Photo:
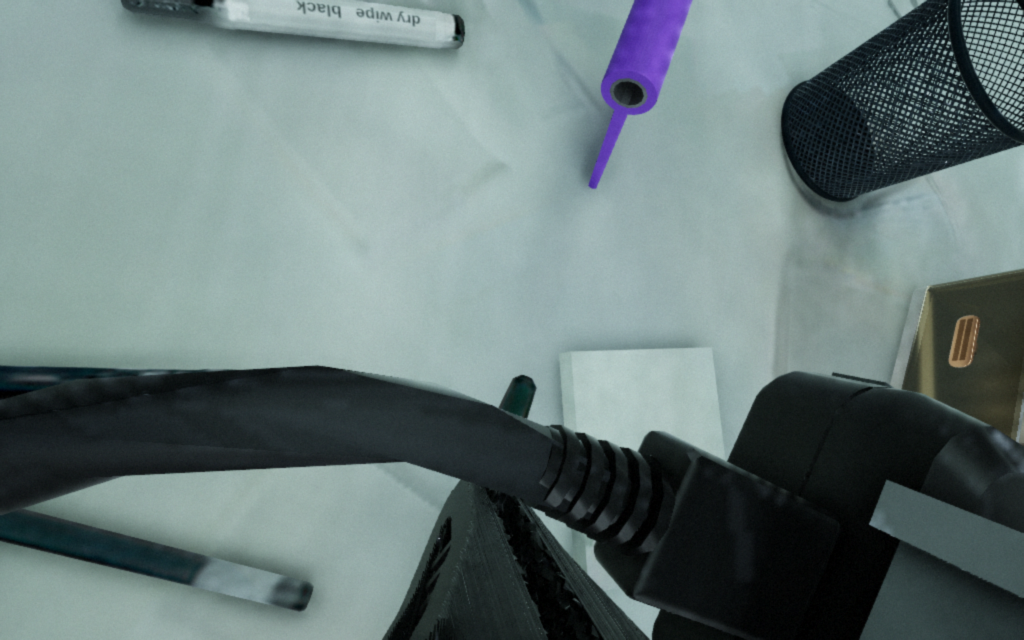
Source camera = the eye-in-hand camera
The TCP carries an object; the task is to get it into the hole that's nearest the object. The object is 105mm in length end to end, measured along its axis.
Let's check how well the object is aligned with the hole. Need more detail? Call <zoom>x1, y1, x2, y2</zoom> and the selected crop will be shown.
<zoom>320, 70, 760, 510</zoom>
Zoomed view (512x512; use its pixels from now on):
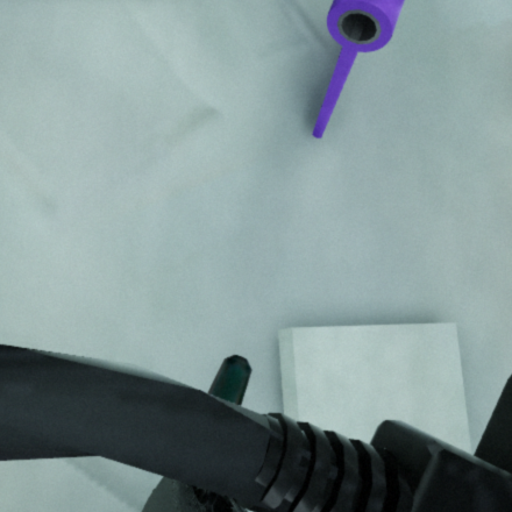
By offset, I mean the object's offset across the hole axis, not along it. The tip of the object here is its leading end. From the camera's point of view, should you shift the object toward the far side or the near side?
The near side
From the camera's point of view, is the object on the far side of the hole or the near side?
The far side
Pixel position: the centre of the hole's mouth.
[358, 27]
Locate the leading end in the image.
[240, 357]
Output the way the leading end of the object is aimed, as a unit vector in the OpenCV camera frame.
[0.36, -0.88, 0.30]
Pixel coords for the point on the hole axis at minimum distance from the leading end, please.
[236, 351]
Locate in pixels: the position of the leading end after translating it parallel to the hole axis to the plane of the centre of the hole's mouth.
[358, 42]
